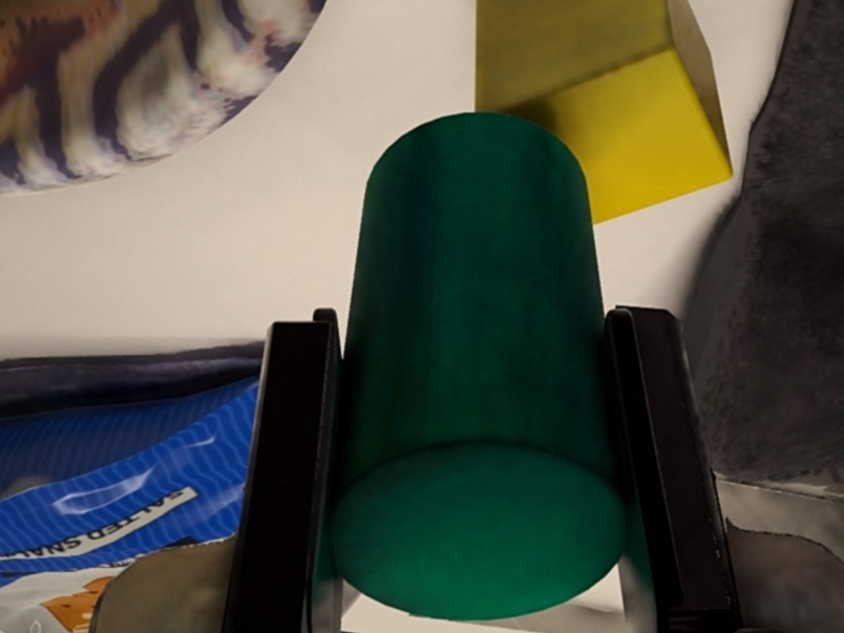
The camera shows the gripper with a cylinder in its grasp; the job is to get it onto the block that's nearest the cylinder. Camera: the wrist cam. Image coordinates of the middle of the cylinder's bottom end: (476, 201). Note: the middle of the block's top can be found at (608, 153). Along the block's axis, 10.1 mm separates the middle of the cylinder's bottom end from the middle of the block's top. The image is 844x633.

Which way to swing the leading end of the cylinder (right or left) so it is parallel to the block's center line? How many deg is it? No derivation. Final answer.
right, 1 degree

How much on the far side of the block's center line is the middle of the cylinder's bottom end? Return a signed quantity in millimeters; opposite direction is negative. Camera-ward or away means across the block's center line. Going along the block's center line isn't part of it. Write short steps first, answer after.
Leading end at (476, 201), block at (608, 153)
Gap along the axis ≈ 10.1 mm
Pushed straight on, it lands at (474, 149)
Its miss has a component of 16.1 px towards the camera
Scale that way ≈ 4.85 px/mm
Offset = 16.1 / 4.85 = 3.3 mm
=> -3.3

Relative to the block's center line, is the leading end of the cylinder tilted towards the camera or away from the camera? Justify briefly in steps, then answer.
Leading end at (476, 201)
50 mm back along its center line: (483, 504)
If it were straight, that would be at (486, 546)
The difference has a component of 36.6 px towards the camera
At about 4.23 px/mm, that's 36.6 / 4.23 = 8.7 mm
Its tail end leans asin(8.7 / 50) = 10° that way, so its leading end points away from the camera
=> away

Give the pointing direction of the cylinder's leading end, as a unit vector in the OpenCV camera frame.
[-0.01, -0.64, 0.76]

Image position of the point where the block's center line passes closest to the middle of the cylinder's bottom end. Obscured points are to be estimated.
(615, 205)
